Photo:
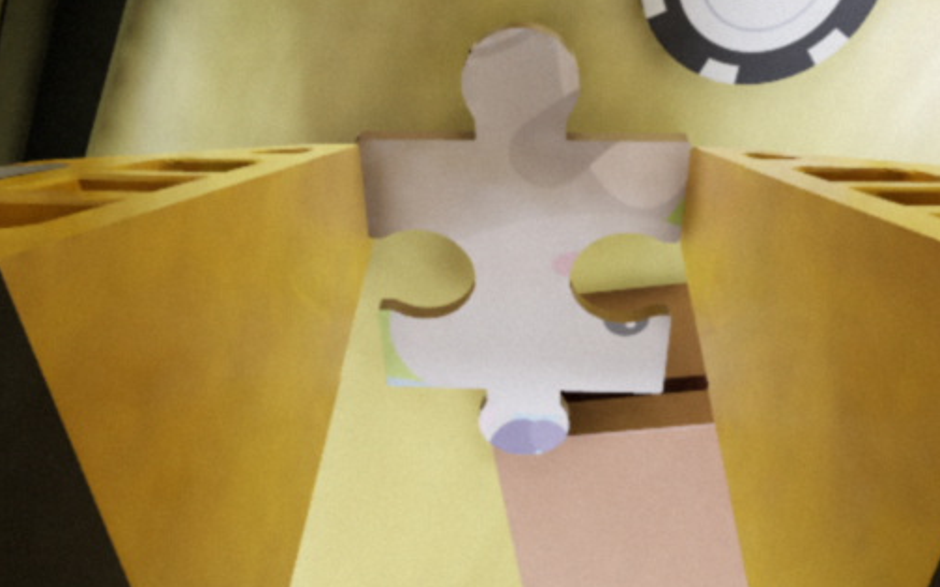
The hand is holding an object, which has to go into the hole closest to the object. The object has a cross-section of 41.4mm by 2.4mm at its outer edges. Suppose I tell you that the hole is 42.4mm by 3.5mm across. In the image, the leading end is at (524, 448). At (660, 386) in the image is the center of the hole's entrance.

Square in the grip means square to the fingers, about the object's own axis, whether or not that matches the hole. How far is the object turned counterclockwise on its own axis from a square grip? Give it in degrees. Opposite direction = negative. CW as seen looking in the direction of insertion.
-1
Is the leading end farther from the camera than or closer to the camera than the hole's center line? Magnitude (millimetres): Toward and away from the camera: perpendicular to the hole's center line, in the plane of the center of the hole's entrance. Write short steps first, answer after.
Leading end at (524, 448), hole at (660, 386)
Gap along the axis ≈ 1.8 mm
Pushed straight in, it lands at (525, 456)
Its miss has a component of 58.0 px closer to the camera
Scale that way ≈ 4.74 px/mm
Offset = 58.0 / 4.74 = 12.2 mm
Answer: Closer, 12.2 mm
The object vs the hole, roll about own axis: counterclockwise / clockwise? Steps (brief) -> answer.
Across its leading end, its midline runs from (497, 448) to (551, 449)
Matched to the hole, that would run from (497, 448) to (551, 448)
So it's rolled about 2° clockwise
Answer: Clockwise
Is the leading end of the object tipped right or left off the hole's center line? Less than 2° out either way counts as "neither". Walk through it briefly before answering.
Leading end at (524, 448)
50 mm back along its center line: (521, 179)
If it were straight, that would be at (473, 182)
The difference has a component of 47.4 px right
At about 7.74 px/mm, that's 47.4 / 7.74 = 6.1 mm
Its tail end leans asin(6.1 / 50) = 7° that way, so its leading end points left
Answer: Left
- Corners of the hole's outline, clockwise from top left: (539, 390), (781, 367), (787, 382), (540, 405)
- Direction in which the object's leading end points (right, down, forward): [0.02, 0.88, 0.47]
